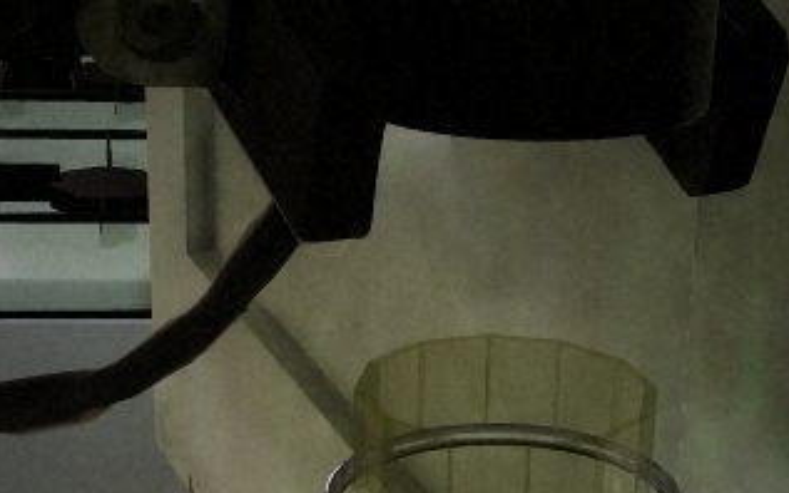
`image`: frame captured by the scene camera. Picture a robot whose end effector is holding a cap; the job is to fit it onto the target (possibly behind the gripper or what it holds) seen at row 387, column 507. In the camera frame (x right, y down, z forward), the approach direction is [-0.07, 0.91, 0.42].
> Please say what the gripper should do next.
Tilt the cap's top 3° nearer to the camera, pivoting on its leading end. Move the cap 1.5 mm to the left and 6.0 mm nearer to the camera. Then push it straight on.

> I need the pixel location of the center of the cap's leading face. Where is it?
(530,104)

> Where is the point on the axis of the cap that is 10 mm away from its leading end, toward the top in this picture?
(532,9)

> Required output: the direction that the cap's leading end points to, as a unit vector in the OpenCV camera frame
[-0.05, 0.93, 0.36]

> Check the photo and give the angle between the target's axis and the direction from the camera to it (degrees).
68

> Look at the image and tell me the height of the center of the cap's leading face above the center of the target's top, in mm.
30.2

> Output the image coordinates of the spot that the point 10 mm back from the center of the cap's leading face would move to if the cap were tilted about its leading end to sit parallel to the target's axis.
(533,11)

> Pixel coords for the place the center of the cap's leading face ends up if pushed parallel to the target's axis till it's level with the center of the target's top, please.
(522,367)

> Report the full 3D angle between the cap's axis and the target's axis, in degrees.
3
